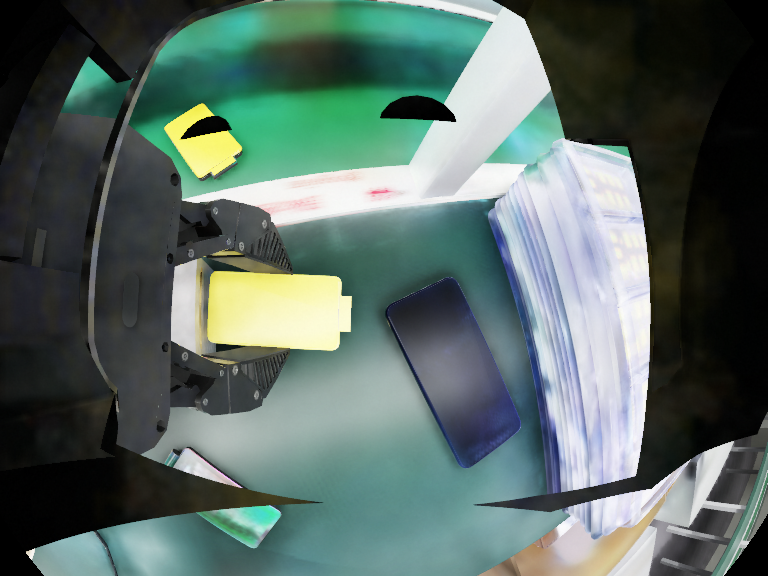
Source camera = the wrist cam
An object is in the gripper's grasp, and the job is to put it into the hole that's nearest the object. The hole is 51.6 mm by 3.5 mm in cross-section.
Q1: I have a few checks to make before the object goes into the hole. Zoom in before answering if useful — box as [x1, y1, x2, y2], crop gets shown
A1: [150, 170, 390, 410]
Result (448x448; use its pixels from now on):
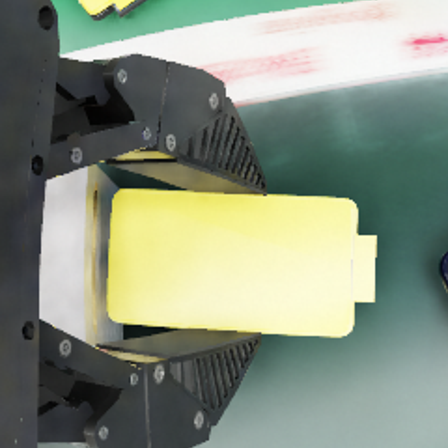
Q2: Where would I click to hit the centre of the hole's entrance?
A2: (93, 255)
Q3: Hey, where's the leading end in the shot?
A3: (108, 254)
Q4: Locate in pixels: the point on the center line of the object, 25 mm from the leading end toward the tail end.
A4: (168, 258)
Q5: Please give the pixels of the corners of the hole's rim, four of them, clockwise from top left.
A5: (94, 188), (97, 191), (96, 325), (93, 324)
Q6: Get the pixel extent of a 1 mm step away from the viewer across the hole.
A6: 0.9
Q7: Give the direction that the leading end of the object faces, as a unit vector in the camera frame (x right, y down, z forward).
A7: [-0.99, -0.05, -0.15]
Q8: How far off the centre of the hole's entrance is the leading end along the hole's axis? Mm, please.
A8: 5.0 mm
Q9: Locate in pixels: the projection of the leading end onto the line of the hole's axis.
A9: (105, 255)
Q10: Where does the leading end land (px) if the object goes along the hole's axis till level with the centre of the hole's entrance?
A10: (96, 255)
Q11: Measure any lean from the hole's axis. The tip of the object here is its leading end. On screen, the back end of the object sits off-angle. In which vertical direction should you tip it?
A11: Up
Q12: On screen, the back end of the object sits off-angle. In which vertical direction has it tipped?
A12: Down
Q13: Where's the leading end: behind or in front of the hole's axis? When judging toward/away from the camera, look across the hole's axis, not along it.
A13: behind
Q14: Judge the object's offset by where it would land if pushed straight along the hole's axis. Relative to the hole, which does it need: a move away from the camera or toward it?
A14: toward
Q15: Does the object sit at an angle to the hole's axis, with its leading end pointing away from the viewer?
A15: yes
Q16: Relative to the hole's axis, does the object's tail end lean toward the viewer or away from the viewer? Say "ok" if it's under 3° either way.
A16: toward
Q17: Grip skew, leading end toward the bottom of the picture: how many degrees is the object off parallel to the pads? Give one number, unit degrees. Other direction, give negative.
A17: 0
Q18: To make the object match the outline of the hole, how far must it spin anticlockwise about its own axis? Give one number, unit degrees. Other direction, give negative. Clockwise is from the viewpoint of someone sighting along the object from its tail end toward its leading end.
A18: -9
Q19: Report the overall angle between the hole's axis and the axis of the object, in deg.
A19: 8°
